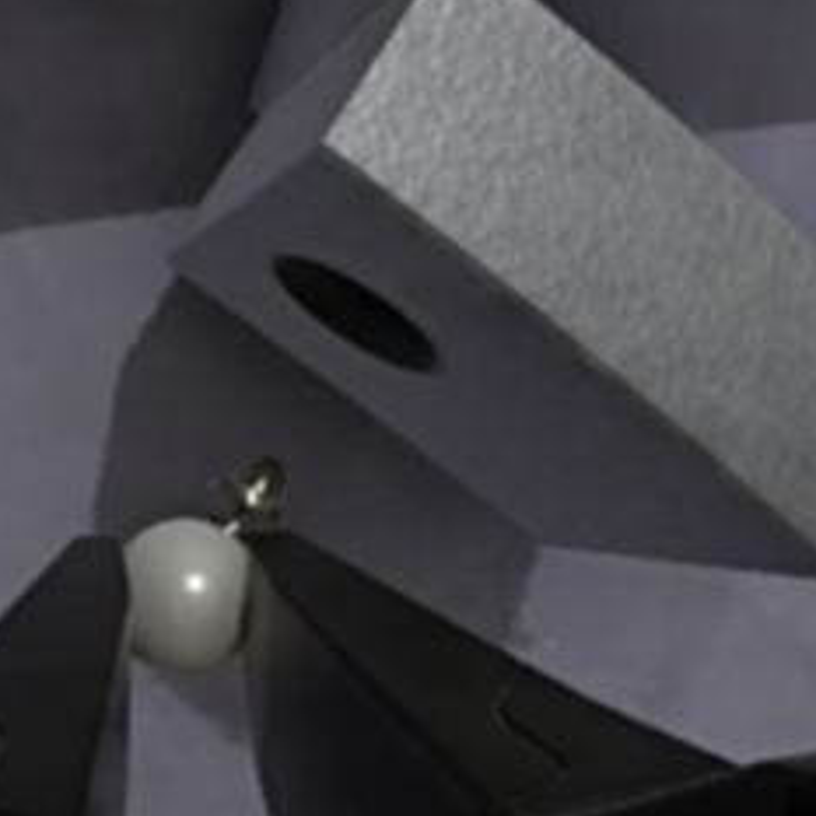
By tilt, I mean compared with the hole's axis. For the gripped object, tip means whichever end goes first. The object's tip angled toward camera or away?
away
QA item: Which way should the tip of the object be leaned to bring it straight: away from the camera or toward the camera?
The tip should be leaned 5.8° toward the camera.
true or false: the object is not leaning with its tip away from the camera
false
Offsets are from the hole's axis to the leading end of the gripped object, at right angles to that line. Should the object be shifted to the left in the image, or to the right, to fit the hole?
It should be shifted to the left.
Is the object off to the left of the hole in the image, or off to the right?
It's off to the right.
